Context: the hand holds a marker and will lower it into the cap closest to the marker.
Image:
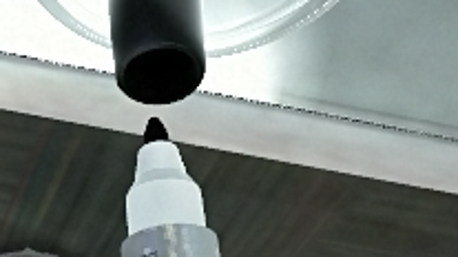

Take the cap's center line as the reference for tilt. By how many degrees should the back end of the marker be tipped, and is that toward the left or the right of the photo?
2°, toward the left.

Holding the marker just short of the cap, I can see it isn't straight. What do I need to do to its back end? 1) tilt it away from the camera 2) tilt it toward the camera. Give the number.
2

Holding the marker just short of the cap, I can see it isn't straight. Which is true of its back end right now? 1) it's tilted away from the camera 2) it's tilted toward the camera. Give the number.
1

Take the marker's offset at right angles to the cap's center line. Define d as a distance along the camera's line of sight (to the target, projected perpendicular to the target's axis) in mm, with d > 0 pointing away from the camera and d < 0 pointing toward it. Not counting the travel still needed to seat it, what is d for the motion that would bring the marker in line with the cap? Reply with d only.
1.6

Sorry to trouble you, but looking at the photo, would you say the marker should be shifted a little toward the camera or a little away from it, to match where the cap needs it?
away

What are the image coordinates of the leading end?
[153, 118]

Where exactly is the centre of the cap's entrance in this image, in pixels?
[160, 75]

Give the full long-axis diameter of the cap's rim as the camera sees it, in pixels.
76

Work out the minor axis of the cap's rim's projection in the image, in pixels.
53

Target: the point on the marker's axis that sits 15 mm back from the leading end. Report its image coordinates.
[162, 195]

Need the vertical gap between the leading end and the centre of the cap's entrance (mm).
11.7

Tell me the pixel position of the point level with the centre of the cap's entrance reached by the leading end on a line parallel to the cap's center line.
[150, 70]
